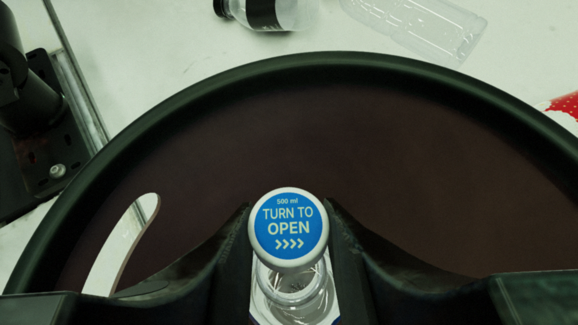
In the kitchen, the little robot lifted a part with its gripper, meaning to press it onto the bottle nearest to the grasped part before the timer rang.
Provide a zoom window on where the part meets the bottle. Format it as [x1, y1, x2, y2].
[150, 95, 380, 325]
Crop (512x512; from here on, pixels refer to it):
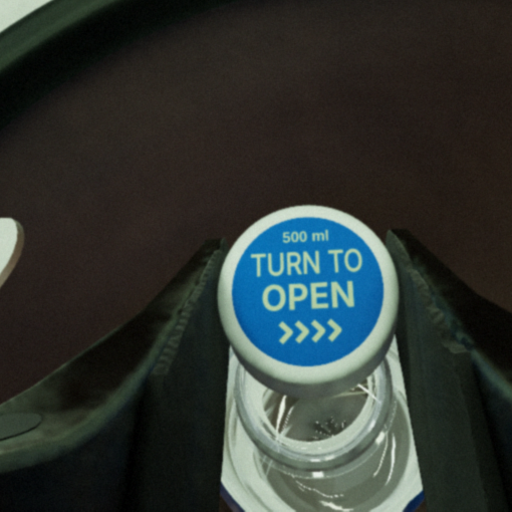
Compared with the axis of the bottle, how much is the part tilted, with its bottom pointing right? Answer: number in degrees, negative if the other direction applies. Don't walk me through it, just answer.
-1
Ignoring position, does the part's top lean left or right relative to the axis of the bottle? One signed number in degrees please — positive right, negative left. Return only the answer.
1
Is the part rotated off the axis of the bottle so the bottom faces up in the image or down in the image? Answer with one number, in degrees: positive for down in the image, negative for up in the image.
0
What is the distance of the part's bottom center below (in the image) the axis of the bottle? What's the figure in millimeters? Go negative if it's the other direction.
-11
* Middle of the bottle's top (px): (308, 375)
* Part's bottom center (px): (310, 309)
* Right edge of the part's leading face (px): (397, 309)
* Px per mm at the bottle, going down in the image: 5.9
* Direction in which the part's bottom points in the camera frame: [0.04, 0.42, 0.91]
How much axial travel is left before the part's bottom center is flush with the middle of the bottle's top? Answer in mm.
Can't tell exactly when looking along the axis: about 0 to 8 mm. A side view would settle it.
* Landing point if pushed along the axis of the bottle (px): (311, 311)
